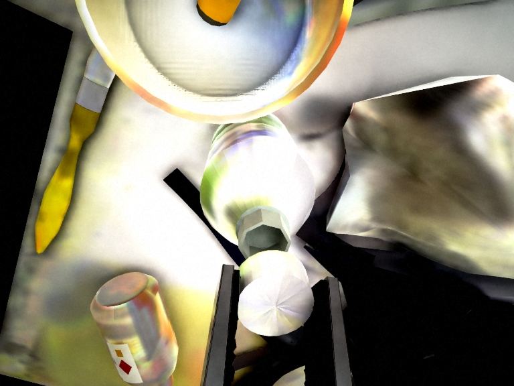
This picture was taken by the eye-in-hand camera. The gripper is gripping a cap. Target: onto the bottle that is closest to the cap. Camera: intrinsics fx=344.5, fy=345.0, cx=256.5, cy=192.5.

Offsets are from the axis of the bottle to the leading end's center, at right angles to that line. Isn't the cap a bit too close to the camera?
No

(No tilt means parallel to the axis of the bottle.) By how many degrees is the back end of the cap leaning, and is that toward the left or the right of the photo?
3°, toward the right.

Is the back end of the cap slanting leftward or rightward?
It slants rightward.
